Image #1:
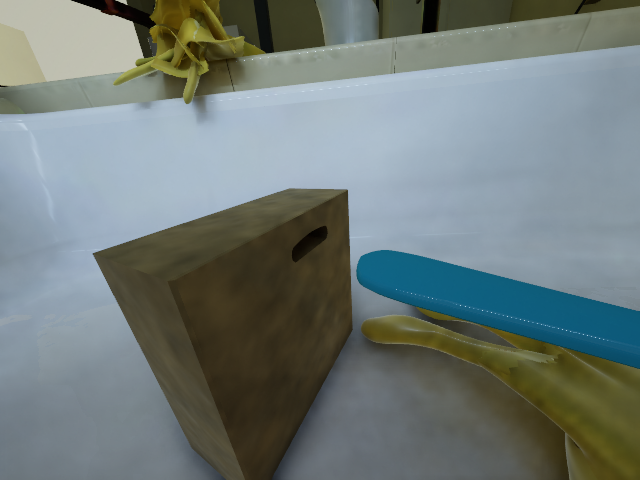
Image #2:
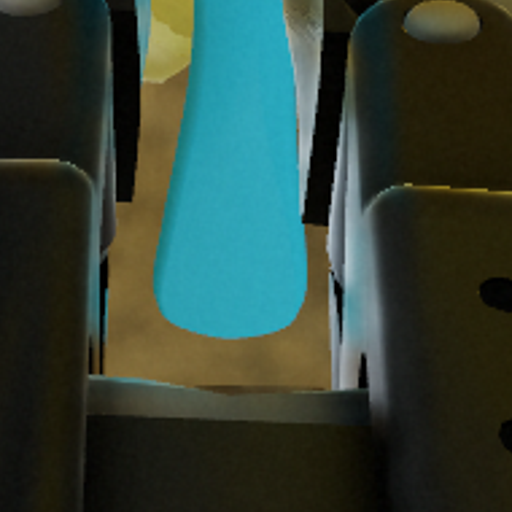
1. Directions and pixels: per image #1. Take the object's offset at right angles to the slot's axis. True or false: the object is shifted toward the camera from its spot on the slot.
False
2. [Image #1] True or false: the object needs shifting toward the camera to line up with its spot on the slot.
True
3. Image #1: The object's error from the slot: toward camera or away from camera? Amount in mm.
Away from camera, 6.3 mm.
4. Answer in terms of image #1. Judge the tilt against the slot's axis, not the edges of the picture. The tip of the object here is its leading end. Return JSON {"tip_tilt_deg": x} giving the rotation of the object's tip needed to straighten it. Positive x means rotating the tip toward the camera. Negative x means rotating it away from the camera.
{"tip_tilt_deg": 7}
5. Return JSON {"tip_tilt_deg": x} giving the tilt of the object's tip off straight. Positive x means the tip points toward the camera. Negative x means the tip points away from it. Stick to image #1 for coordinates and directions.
{"tip_tilt_deg": -7}
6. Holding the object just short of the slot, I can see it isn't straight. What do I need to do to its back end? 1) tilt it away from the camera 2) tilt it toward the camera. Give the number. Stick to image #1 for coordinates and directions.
1
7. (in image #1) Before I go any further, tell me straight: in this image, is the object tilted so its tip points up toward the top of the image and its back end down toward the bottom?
Yes
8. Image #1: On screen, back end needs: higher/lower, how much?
Higher, 4°
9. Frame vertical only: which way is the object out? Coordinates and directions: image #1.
Toward the bottom
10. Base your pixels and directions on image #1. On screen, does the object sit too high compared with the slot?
No
